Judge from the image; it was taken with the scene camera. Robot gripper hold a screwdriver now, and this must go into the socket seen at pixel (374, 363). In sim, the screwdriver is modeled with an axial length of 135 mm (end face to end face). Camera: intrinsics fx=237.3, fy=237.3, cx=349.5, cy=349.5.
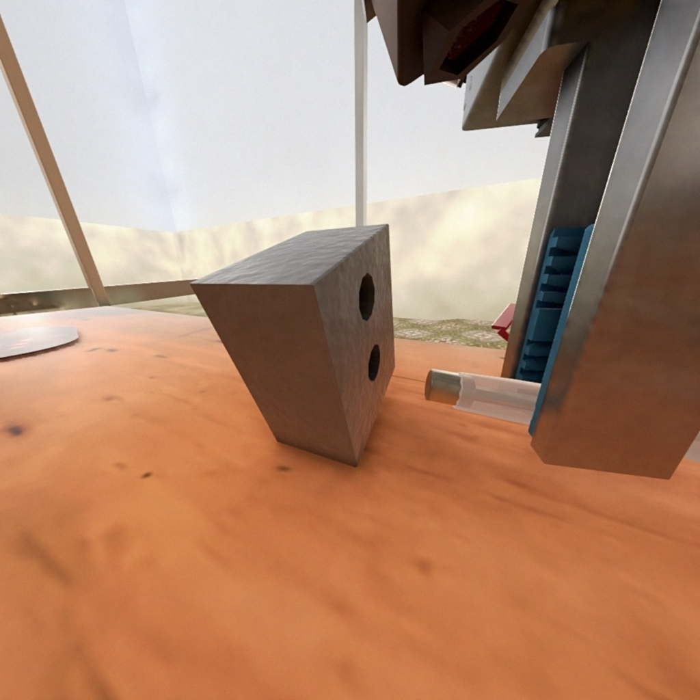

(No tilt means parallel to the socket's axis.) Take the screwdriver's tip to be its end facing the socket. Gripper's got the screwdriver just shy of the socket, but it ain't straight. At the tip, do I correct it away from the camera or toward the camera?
Away
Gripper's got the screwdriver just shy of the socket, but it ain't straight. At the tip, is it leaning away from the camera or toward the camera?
Toward
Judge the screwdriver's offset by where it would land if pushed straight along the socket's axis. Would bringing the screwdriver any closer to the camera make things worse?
Yes
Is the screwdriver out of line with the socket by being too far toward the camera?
Yes
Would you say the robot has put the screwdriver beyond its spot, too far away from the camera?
No
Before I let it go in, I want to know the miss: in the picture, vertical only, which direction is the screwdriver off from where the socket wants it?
Down
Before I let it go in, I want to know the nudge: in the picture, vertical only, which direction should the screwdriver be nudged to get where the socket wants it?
Up
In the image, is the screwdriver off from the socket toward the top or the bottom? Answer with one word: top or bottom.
bottom
